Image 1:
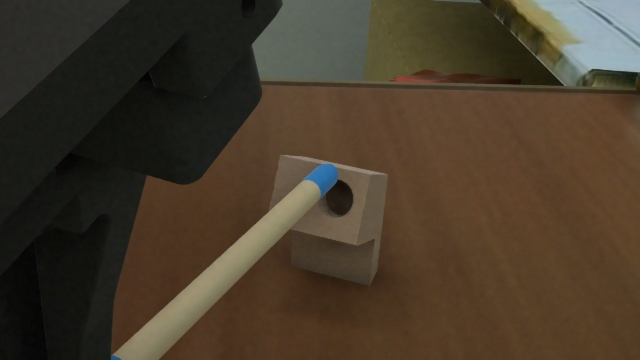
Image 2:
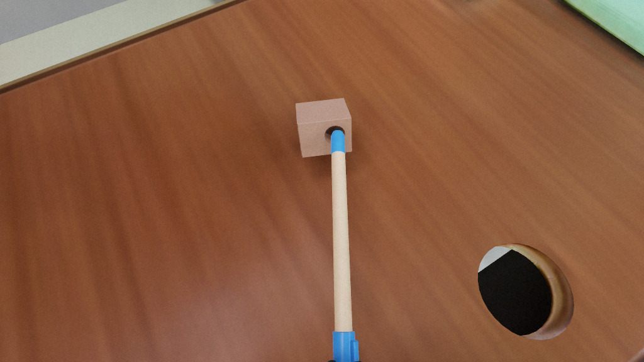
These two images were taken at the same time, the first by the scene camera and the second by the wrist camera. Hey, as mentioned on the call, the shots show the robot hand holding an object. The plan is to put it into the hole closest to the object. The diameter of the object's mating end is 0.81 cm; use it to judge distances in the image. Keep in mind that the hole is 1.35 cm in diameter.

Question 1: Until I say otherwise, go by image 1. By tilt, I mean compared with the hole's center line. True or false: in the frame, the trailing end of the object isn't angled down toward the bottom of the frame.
False
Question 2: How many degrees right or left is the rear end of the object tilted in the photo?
12° left.
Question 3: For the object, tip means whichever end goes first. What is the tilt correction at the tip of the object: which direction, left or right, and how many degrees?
Left, 12°
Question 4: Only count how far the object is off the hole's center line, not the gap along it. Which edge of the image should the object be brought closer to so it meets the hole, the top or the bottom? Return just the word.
bottom
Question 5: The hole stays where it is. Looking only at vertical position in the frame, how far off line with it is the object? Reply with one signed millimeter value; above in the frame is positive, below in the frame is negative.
+9 mm
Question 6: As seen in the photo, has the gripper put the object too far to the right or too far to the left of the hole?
It has put it too far to the right.
